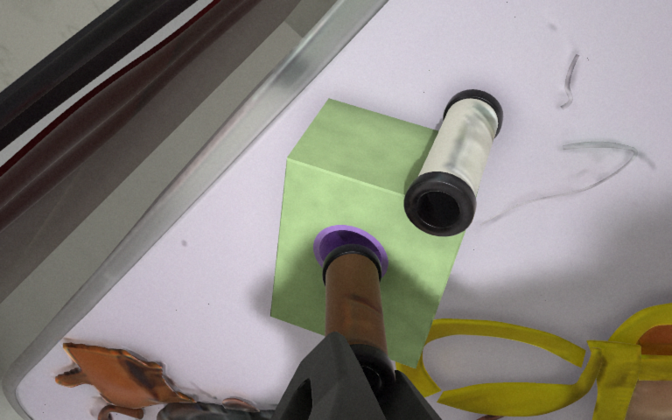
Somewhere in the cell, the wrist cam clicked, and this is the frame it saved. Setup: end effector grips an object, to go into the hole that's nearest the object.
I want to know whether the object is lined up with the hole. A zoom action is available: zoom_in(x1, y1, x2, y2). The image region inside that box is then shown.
zoom_in(200, 140, 470, 410)
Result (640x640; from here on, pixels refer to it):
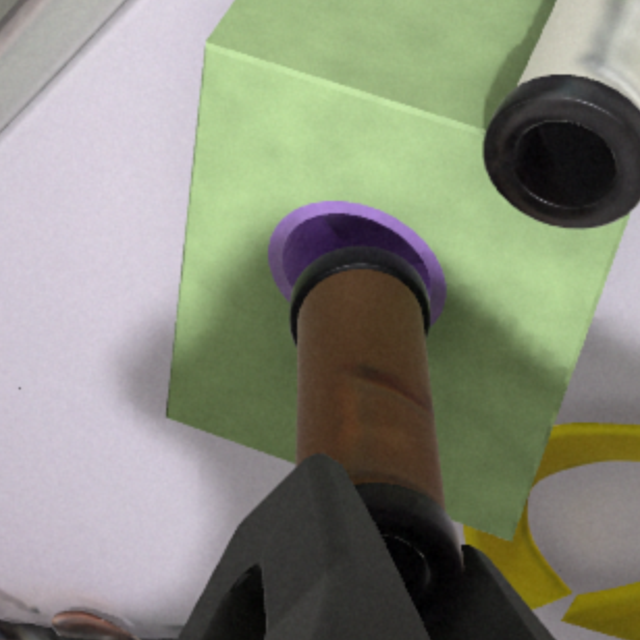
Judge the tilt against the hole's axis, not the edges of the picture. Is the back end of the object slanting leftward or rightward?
It slants rightward.
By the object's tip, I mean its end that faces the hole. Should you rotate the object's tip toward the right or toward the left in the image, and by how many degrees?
Toward the right, 14°
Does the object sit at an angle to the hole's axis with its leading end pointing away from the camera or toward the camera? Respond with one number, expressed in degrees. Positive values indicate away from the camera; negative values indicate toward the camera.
19
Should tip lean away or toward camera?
toward
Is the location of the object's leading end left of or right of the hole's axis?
right
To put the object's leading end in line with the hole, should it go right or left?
left
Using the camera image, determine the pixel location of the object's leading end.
(359,304)
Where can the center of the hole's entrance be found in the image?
(355,274)
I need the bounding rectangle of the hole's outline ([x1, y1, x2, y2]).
[282, 213, 431, 332]
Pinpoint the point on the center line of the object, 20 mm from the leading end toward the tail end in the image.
(364,387)
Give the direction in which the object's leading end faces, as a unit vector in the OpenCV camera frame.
[-0.01, -0.42, 0.91]
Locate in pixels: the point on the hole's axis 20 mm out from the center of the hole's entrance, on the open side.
(308,375)
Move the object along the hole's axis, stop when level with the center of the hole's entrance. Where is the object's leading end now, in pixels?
(370,279)
